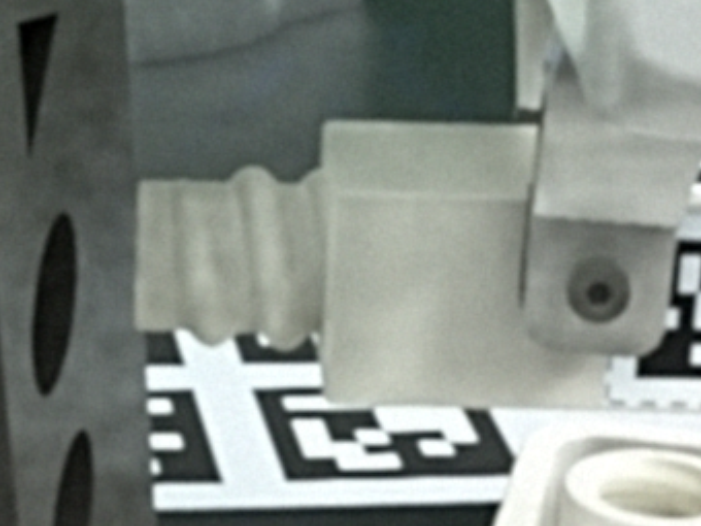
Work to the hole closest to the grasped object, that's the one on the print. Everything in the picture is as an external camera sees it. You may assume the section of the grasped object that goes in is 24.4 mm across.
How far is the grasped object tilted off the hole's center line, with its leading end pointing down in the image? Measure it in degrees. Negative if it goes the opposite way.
5
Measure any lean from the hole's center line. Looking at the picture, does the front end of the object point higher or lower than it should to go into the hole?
lower
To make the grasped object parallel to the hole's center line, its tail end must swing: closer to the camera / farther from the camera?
Closer
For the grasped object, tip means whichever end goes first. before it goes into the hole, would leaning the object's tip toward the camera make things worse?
yes
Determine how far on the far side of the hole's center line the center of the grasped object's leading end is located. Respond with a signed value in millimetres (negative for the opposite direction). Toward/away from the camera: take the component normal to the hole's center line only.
-2
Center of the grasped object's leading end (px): x=136, y=255
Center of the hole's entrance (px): x=55, y=304
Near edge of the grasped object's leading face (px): x=135, y=253
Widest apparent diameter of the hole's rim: 186 px
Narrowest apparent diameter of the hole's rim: 42 px
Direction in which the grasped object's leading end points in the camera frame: [-1.00, -0.03, -0.02]
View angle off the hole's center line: 77°
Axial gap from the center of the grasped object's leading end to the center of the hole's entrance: 11 mm
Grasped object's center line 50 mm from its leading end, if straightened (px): x=508, y=293
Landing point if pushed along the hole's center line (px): x=58, y=247
